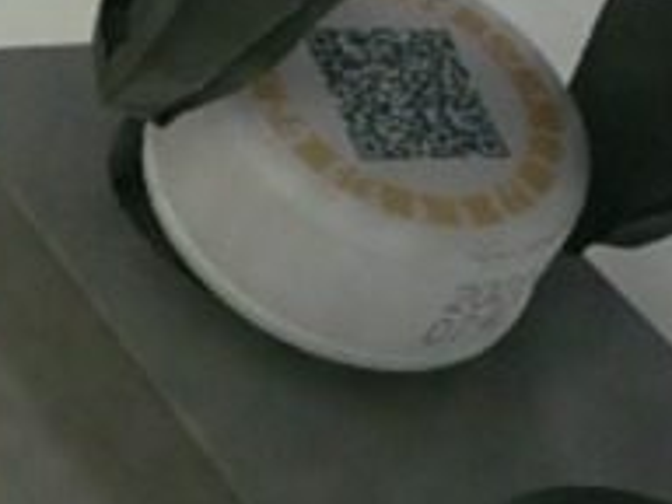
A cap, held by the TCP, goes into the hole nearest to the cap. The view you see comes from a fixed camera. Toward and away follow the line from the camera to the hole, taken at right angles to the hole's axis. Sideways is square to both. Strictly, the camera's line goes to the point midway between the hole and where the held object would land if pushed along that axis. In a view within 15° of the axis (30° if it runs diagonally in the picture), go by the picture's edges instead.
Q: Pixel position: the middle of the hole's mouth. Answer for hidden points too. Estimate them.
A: (302, 214)
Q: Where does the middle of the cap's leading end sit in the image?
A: (336, 202)
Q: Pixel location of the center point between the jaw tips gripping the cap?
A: (364, 201)
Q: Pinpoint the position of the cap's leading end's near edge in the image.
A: (269, 337)
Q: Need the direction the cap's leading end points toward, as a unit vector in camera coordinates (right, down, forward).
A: [-0.27, 0.67, 0.69]
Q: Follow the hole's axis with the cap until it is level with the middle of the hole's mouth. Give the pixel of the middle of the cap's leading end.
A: (314, 248)
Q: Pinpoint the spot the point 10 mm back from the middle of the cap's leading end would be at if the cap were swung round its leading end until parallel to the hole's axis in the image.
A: (387, 94)
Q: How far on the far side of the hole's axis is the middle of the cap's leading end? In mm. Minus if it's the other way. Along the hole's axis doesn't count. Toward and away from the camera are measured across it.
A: -4
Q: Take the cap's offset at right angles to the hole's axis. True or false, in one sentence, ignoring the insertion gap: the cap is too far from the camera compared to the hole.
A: False, it is not too far from the camera.
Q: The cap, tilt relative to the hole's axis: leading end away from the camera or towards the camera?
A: away
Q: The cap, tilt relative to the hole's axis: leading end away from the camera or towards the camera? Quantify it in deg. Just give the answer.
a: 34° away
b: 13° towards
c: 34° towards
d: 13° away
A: d
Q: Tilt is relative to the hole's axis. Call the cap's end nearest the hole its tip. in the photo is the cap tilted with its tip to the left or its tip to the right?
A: left
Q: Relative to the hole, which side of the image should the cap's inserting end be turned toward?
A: Right
